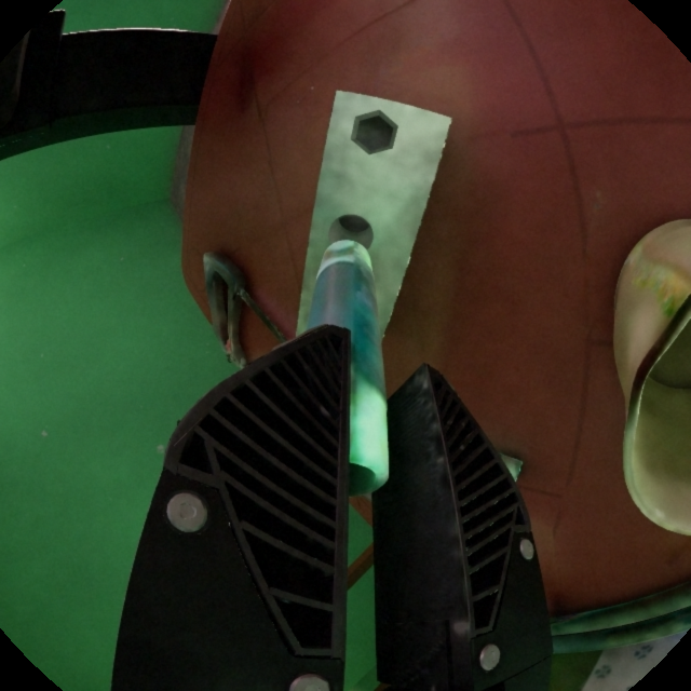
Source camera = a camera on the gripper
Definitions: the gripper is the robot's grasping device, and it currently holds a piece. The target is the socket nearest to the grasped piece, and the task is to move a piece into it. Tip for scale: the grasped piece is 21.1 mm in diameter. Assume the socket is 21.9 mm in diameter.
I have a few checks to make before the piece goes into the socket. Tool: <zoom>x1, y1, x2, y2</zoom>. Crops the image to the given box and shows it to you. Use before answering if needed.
<zoom>270, 170, 440, 340</zoom>
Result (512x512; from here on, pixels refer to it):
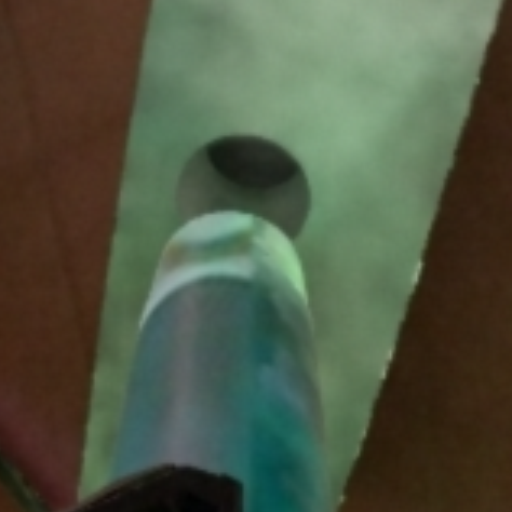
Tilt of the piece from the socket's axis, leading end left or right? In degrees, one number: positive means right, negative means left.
-4
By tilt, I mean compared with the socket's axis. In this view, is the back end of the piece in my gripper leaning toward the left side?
No
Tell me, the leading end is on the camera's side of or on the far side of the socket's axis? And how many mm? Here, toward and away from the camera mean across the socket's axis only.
2.3 mm to the far side
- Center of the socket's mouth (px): [242, 198]
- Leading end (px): [229, 276]
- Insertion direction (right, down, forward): [0.09, -0.63, 0.77]
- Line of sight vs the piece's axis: 25°
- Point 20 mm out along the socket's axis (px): [232, 242]
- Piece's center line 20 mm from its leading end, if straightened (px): [215, 342]
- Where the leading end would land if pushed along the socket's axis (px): [244, 212]
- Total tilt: 4°
